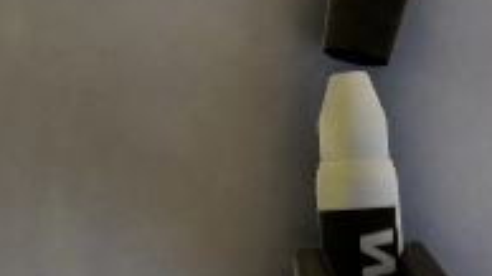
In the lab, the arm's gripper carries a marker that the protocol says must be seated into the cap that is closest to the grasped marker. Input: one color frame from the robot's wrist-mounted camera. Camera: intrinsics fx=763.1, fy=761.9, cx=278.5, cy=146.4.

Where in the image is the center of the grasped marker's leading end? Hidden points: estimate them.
(348, 75)
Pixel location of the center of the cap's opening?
(355, 56)
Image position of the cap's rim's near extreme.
(357, 48)
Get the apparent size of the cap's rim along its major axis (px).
67 px
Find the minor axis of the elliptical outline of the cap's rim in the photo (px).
15 px
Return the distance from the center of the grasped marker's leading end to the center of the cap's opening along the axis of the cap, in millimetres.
5.3 mm
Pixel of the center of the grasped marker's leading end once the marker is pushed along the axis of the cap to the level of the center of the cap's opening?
(353, 51)
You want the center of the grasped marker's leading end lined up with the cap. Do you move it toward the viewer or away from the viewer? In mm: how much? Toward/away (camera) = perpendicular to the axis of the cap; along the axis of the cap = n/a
Hard to tell from this view: probably between 1.0 mm away and 12.0 mm away. I'd look again from closer, or from another side.
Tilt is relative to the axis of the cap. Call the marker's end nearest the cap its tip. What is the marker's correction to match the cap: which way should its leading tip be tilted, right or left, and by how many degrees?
Right, 16 degrees
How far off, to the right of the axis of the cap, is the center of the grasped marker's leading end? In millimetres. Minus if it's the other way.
-0.7
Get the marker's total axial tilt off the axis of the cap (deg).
16°
